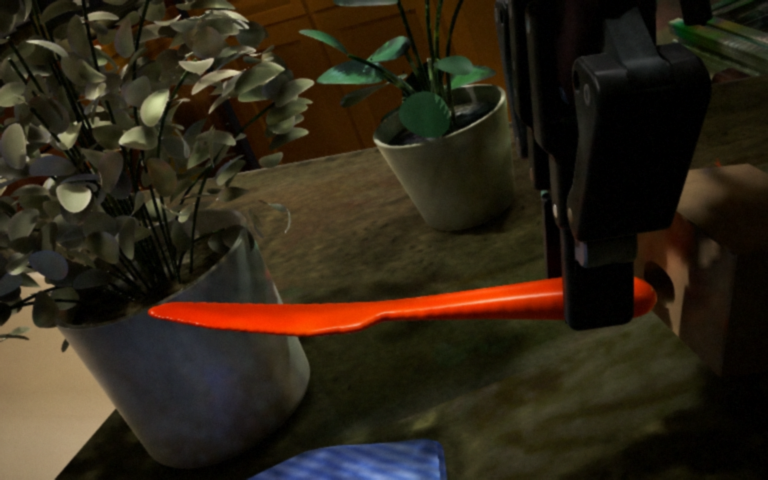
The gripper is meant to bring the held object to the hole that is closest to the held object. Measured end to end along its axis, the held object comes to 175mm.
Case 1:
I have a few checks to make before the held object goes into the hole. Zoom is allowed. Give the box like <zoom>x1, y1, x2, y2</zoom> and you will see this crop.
<zoom>390, 140, 730, 480</zoom>
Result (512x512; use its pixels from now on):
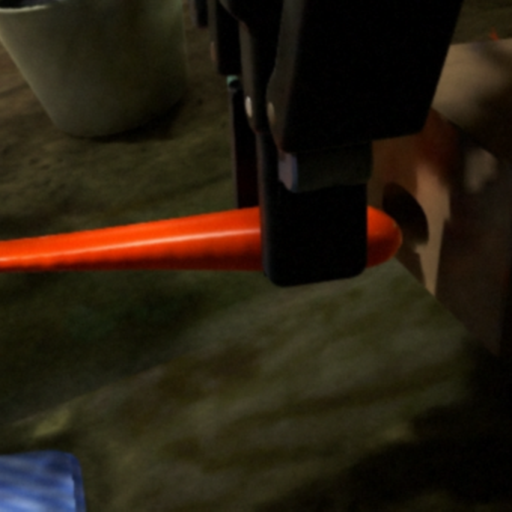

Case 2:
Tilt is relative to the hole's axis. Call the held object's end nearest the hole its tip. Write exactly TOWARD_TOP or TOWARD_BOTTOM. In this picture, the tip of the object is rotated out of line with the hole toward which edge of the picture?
TOWARD_BOTTOM

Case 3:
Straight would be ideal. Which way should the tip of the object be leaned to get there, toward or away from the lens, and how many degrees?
Away from the lens, 4°

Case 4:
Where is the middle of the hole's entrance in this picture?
(404, 216)

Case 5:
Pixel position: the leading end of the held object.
(399, 232)

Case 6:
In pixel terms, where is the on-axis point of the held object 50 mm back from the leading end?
(185, 244)

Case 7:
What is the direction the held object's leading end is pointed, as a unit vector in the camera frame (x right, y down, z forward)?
[1.00, -0.05, 0.08]

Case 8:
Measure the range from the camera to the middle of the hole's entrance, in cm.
30.7 cm

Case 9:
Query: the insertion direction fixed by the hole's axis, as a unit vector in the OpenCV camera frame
[0.98, -0.11, 0.15]

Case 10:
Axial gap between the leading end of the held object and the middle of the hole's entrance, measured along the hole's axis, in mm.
1.9 mm

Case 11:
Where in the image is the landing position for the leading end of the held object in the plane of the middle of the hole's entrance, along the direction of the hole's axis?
(406, 231)

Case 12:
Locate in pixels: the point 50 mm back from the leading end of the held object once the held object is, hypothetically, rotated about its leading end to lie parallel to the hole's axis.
(191, 260)
